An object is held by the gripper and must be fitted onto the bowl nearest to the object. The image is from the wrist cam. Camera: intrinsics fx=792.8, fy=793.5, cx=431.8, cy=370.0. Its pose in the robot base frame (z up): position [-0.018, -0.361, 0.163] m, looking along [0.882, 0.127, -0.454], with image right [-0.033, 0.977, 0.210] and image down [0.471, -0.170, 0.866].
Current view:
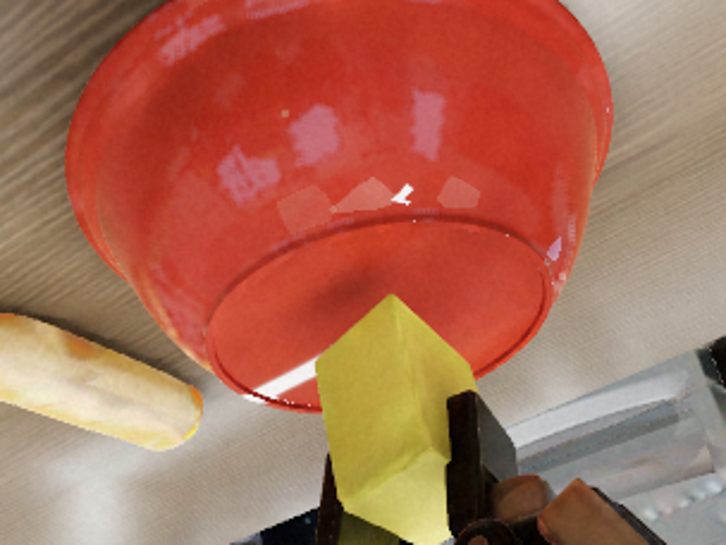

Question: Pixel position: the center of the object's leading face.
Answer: (394,362)
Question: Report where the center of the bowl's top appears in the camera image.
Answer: (384,330)
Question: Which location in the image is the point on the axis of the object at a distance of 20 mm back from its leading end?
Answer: (411,435)
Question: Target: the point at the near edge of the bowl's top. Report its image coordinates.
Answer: (361,228)
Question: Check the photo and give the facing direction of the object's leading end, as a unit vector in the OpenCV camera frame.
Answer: [-0.22, -0.83, 0.51]
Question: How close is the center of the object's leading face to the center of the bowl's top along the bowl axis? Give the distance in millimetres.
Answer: 22 mm
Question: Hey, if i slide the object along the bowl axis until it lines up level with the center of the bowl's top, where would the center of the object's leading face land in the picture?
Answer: (378,287)
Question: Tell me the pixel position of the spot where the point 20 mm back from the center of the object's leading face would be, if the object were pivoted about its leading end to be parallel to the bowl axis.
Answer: (411,438)
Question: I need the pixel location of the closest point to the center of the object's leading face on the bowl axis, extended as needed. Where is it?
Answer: (399,400)
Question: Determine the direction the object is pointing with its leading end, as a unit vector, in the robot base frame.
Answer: [0.07, 0.00, -1.00]
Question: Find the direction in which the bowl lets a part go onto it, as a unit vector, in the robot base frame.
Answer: [0.00, 0.00, -1.00]
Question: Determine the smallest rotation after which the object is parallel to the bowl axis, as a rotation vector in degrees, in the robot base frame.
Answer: [0, 4, 0]
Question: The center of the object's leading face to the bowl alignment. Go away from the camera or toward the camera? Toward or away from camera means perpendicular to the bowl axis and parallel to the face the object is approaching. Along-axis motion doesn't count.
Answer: Away
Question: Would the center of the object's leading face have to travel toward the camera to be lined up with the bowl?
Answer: No
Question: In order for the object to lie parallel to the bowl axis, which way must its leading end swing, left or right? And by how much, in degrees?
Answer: 0.6° right
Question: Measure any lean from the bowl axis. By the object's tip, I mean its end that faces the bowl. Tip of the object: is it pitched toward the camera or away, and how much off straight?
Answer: Away, 3.9°
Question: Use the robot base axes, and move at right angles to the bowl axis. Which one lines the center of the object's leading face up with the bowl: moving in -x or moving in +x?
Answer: +x
